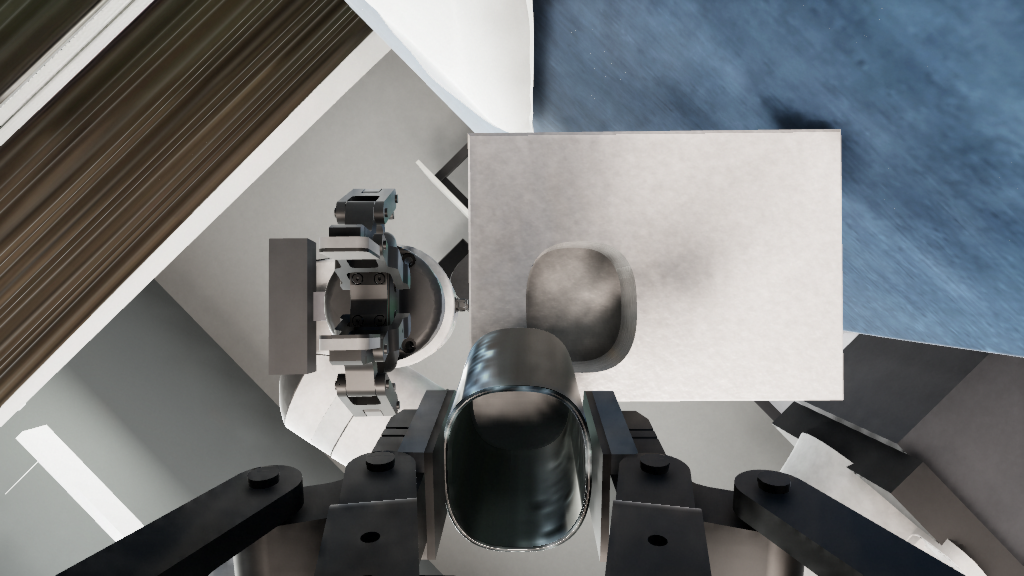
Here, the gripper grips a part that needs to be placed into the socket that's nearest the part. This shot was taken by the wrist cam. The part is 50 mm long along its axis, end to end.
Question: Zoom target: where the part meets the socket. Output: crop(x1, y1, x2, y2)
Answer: crop(290, 126, 740, 576)
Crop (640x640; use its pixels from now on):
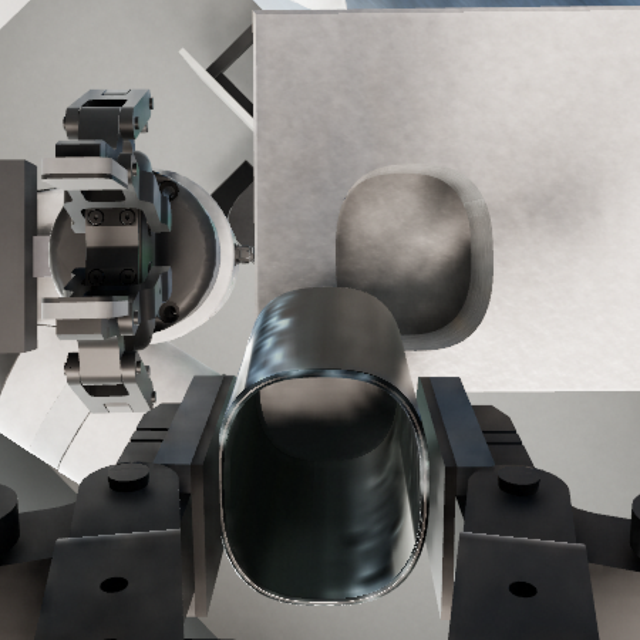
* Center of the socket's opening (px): (414, 257)
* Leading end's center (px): (326, 375)
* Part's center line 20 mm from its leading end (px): (324, 413)
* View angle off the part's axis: 20°

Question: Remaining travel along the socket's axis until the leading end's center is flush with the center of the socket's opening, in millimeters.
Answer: Can't tell exactly from nearly end-on: roughly 0 to 18 mm. A look from the side would help.
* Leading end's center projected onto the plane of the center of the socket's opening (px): (326, 370)

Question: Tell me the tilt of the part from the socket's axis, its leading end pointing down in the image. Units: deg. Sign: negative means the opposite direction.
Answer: -11

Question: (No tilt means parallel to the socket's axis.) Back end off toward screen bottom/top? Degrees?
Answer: Toward screen bottom, 11°

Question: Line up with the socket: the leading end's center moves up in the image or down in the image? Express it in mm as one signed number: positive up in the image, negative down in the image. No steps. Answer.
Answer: 23

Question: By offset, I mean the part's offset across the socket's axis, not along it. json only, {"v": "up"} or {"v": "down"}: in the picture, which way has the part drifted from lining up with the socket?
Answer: {"v": "down"}
